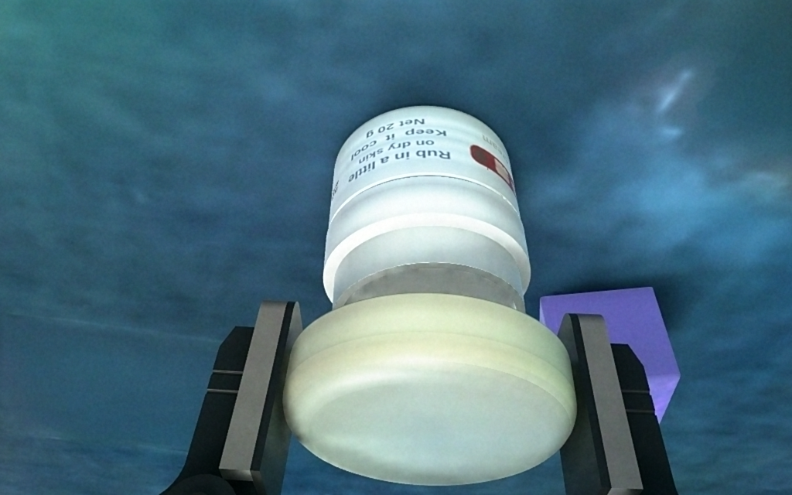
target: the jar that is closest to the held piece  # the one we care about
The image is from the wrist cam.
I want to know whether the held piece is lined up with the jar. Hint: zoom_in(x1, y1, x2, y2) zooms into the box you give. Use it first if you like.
zoom_in(260, 105, 650, 495)
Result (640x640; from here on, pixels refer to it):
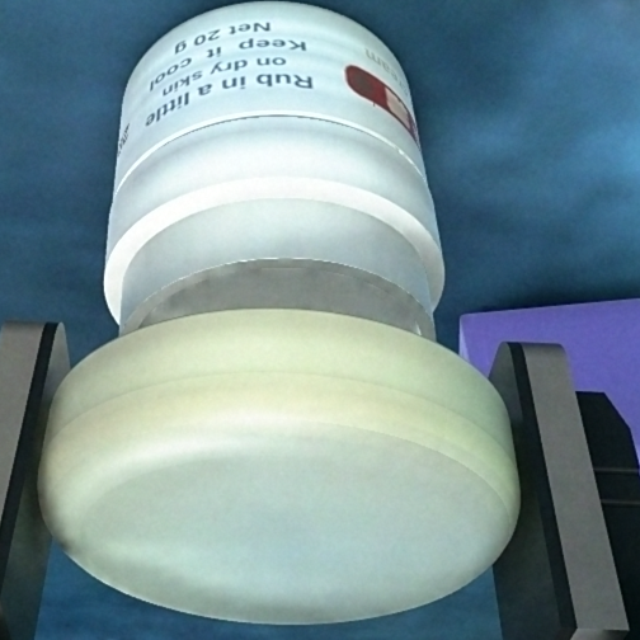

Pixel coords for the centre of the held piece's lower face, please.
(276, 438)

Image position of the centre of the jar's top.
(276, 356)

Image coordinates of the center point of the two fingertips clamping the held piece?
(276, 391)

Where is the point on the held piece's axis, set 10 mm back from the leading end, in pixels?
(275, 515)

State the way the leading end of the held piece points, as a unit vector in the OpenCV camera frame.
[0.05, -0.76, 0.64]

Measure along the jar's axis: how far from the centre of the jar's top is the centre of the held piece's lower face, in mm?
18 mm

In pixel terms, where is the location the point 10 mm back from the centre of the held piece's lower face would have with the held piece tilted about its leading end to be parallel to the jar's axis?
(280, 516)

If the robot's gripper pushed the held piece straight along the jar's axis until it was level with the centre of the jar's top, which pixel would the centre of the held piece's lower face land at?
(271, 317)

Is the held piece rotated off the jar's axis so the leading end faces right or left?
right

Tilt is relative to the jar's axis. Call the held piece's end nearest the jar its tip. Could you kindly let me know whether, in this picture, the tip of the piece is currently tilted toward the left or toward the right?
The tip is tilted toward the right.

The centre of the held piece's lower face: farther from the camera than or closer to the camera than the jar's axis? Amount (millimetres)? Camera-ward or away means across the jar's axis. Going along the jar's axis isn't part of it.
closer, 9 mm

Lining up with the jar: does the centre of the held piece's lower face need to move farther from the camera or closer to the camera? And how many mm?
farther, 9 mm

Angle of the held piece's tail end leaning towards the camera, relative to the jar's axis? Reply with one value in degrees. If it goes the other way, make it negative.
1
